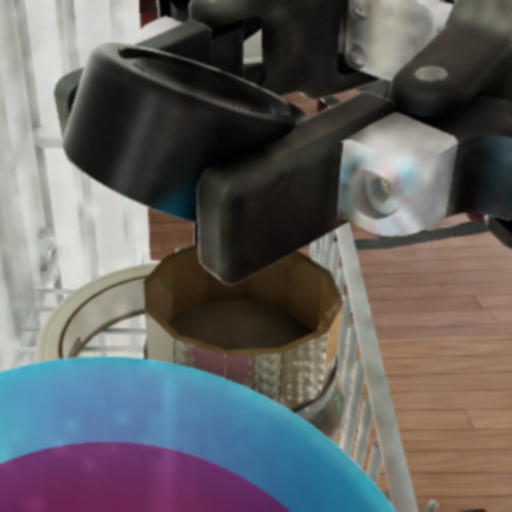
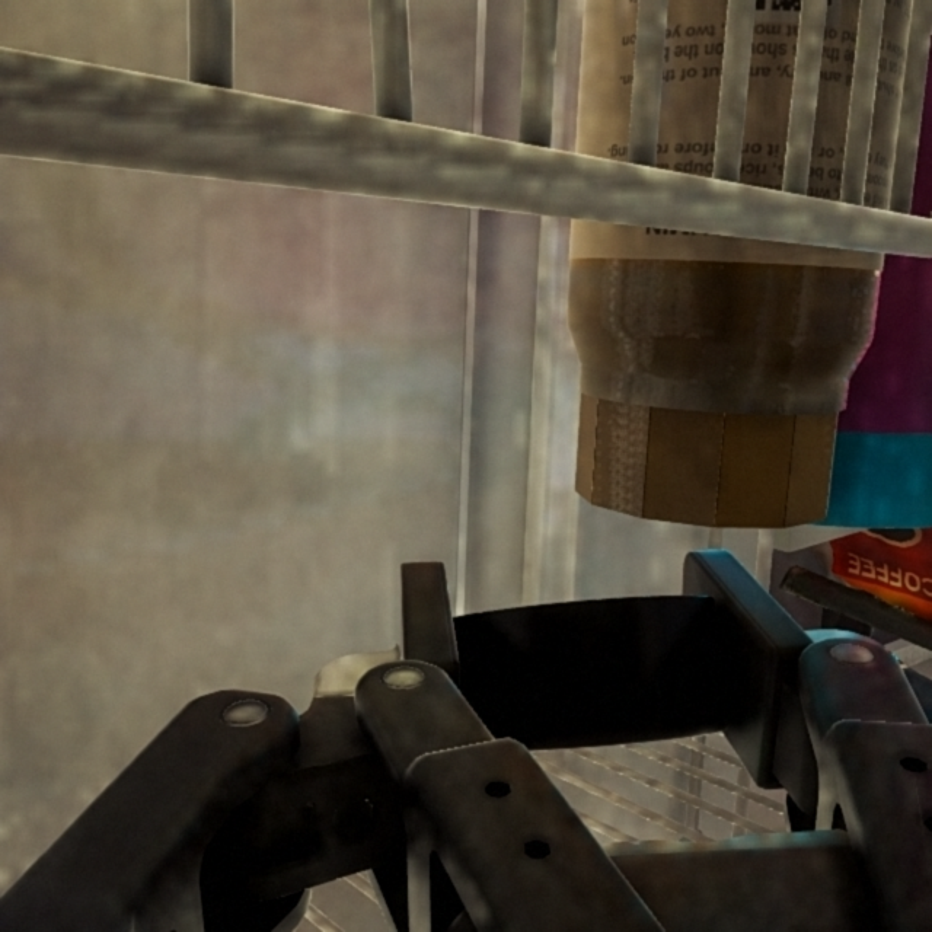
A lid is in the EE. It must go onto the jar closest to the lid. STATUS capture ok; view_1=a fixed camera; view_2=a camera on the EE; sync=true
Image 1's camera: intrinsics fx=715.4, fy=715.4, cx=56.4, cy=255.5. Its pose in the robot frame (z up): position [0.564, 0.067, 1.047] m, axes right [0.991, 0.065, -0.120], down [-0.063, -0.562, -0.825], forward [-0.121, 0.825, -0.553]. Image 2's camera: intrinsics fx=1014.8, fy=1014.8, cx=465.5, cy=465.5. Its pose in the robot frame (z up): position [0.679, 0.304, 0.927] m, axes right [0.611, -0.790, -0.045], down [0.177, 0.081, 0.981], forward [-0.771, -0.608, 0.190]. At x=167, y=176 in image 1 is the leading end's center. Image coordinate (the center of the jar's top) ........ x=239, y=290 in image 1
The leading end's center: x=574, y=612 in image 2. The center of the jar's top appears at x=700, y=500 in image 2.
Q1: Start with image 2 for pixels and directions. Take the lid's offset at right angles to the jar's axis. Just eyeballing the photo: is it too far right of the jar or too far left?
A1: It's too far left.

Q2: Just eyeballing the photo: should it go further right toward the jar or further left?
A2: It should go further right.

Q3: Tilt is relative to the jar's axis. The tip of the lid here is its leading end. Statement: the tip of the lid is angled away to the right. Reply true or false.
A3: false

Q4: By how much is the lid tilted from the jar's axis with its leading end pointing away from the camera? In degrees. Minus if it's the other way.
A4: 22

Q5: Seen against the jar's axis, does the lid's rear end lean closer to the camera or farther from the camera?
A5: Closer
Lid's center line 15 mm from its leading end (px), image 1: x=195, y=103
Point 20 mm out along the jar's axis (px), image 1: x=242, y=201
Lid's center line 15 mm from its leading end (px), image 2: x=584, y=708
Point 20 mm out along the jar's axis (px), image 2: x=689, y=624
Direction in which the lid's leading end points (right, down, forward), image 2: [-0.08, -0.97, 0.22]
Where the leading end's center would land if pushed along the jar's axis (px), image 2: x=582, y=491
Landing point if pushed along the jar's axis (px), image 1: x=170, y=257

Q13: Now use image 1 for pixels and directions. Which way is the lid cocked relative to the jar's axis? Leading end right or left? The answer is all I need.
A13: Left

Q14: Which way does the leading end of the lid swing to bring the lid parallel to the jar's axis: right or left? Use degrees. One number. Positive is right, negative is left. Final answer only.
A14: 22
